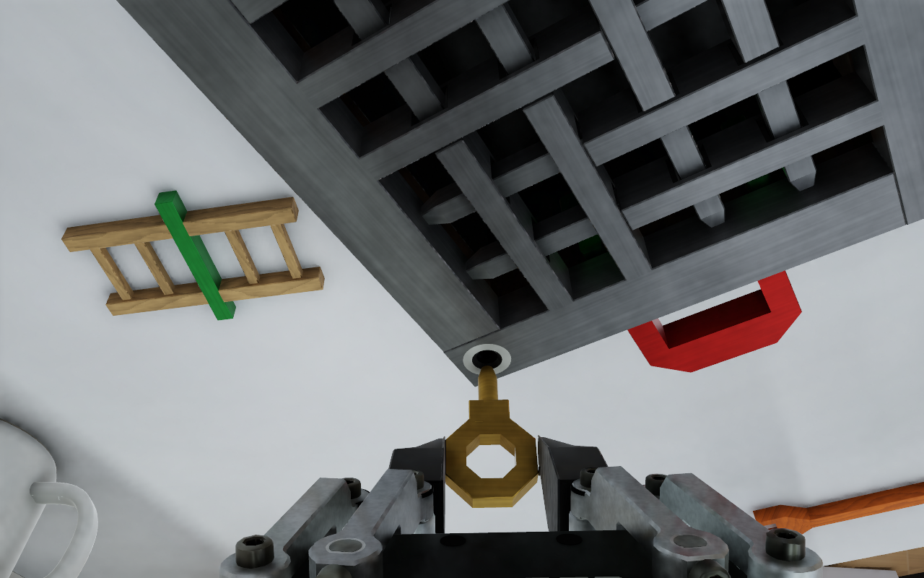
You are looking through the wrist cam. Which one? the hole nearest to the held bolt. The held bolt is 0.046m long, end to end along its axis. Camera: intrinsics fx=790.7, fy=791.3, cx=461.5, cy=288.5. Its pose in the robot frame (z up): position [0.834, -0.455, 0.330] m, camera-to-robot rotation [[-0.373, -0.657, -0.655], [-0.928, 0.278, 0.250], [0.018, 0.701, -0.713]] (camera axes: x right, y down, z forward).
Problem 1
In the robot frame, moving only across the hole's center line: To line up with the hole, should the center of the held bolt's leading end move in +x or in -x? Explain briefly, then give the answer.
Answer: Move right ≈ 0.1 mm, along [-0.32, -0.95, 0.00]
Move away from the camera ≈ -3.3 mm, along [-0.95, 0.32, 0.00]
x: 0.1 × -0.32 + -3.3 × -0.95 = 3.1 mm
Answer: +x
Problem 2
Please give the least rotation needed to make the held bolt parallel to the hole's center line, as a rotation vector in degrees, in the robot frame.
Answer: [2, 3, 0]
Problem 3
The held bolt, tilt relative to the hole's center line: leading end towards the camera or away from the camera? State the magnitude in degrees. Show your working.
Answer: Leading end at [487, 368]
30 mm back along its center line: [490, 453]
If it were straight, that would be at [491, 449]
The difference has a component of 3.7 px away from the camera
At about 1.98 px/mm, that's 3.7 / 1.98 = 1.9 mm
Its rear end leans asin(1.9 / 30) = 4° that way, so its leading end points towards the camera
Answer: 4 degrees towards
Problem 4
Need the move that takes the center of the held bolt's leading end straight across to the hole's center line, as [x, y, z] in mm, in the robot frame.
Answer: [3.0, -1.2, 0.0]
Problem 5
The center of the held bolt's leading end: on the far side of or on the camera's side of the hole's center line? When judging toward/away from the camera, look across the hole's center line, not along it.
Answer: far side
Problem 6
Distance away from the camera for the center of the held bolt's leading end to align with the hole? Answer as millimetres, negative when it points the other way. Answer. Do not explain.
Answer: -3.3
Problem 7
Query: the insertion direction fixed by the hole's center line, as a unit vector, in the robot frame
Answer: [0.00, 0.00, -1.00]
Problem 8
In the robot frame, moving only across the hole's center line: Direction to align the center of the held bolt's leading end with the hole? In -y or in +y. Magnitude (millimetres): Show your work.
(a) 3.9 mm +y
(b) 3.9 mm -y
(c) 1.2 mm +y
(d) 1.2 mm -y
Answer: Move right ≈ 0.1 mm, along [-0.32, -0.95, 0.00]
Move away from the camera ≈ -3.3 mm, along [-0.95, 0.32, 0.00]
y: 0.1 × -0.95 + -3.3 × 0.32 = -1.2 mm
Answer: d
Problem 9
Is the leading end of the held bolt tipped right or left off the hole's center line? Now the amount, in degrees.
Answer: 1 degree right
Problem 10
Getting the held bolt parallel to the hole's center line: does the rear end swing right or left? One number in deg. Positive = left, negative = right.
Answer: -1
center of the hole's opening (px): [487, 359]
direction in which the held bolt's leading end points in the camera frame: [-0.01, -0.75, 0.67]
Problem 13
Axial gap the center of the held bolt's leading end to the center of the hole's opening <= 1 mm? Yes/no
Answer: yes
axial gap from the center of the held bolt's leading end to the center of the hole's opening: 0.8 mm
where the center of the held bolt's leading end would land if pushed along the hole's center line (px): [486, 366]
